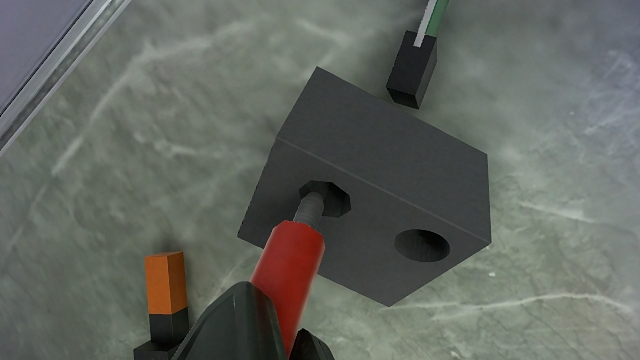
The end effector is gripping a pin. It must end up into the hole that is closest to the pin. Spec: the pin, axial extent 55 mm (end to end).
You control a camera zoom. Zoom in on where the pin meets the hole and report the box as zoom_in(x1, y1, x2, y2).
zoom_in(170, 110, 400, 340)
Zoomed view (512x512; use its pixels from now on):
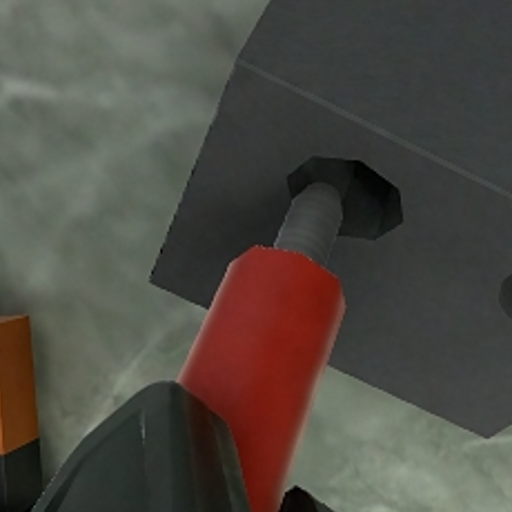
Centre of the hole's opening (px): [344, 199]
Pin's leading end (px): [324, 191]
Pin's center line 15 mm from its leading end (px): [283, 298]
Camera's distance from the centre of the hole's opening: 9.7 cm
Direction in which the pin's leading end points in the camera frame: [0.28, -0.71, 0.65]
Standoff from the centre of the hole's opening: 2.0 mm
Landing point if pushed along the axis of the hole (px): [329, 178]
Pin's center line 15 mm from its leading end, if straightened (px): [284, 296]
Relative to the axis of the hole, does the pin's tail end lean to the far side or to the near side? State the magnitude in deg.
1° to the far side
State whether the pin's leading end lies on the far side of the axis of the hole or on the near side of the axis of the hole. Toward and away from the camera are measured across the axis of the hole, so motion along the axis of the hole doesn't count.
Near side
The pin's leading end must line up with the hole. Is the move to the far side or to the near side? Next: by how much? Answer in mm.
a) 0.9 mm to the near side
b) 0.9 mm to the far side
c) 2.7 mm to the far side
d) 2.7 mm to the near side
c
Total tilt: 1°
